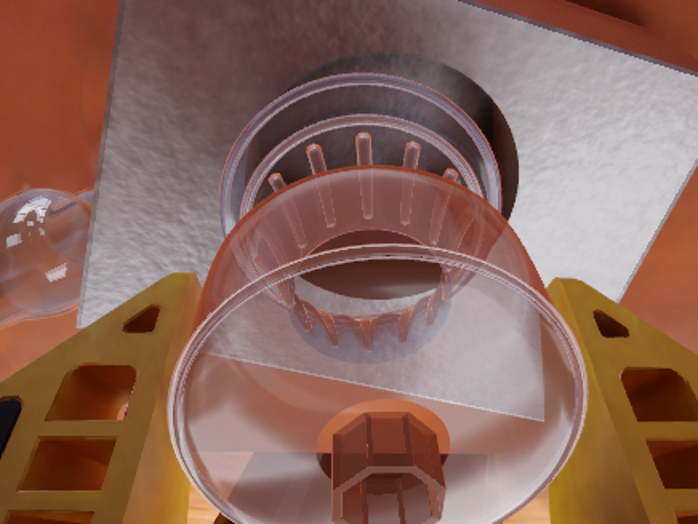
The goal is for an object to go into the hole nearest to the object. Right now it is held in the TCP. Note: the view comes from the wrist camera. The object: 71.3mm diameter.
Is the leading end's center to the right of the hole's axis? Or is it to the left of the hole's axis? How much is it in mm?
left, 6.1 mm

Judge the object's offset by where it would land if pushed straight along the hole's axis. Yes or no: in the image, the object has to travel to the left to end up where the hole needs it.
No

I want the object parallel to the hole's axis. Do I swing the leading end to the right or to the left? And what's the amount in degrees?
right, 1°

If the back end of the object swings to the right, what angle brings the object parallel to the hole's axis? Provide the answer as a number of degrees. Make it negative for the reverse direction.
-1

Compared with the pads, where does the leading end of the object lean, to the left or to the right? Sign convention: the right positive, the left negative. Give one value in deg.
-1

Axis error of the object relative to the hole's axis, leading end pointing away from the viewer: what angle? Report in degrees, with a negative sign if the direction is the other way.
-1

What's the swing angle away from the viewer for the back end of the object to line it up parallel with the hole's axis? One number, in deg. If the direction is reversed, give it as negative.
-1

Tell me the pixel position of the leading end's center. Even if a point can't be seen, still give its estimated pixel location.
x=361, y=205

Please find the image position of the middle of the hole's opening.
x=383, y=187

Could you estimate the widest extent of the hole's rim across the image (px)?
274 px

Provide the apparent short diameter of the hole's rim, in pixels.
246 px

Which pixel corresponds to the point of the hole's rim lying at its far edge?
x=393, y=299

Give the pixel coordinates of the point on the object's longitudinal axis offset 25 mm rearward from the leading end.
x=366, y=258

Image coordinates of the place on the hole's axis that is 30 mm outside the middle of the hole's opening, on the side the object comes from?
x=390, y=245

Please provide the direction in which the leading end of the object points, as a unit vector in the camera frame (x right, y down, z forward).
[-0.06, -0.49, 0.87]

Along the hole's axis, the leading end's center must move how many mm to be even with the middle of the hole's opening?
7.7 mm

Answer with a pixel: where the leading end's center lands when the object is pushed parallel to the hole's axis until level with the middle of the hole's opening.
x=360, y=192
